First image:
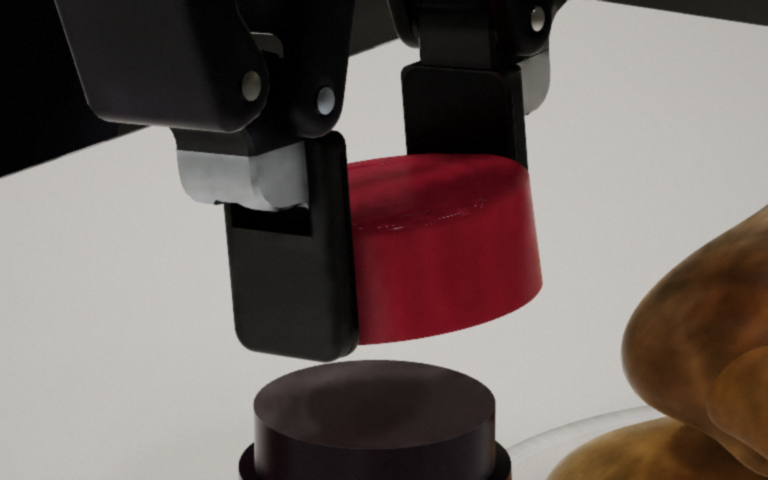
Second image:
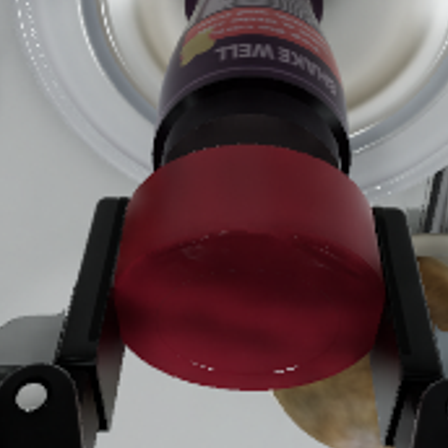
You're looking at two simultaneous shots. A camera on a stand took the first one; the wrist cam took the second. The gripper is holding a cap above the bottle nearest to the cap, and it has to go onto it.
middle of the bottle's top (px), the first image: (374, 402)
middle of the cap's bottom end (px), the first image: (398, 302)
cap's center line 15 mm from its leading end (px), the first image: (386, 217)
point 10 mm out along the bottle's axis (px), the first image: (374, 348)
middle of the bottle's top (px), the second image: (250, 192)
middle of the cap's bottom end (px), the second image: (248, 233)
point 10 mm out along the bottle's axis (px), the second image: (249, 221)
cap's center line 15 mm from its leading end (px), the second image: (247, 297)
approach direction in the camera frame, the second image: [0.04, -0.51, 0.86]
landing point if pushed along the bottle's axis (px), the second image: (249, 174)
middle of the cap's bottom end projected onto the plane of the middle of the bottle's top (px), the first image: (399, 408)
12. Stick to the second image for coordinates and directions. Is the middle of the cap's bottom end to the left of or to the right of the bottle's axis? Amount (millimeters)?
0 mm
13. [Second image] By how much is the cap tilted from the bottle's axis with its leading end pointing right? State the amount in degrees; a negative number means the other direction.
-1
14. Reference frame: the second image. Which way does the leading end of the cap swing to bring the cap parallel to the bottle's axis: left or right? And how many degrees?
1 degree right
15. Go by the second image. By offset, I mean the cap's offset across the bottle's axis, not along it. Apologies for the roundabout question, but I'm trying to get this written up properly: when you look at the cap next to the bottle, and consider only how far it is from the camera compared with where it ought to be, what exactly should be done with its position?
Move it farther from the camera
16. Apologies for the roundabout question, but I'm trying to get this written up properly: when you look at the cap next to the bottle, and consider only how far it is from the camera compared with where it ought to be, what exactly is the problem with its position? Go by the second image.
It's too close to the camera
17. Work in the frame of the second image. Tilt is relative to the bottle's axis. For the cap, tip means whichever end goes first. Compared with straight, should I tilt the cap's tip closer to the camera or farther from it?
Farther from the camera.
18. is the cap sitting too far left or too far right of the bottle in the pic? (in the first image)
too far right
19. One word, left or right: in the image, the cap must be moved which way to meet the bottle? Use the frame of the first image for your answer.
left
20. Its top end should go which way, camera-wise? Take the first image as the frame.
Toward the camera.
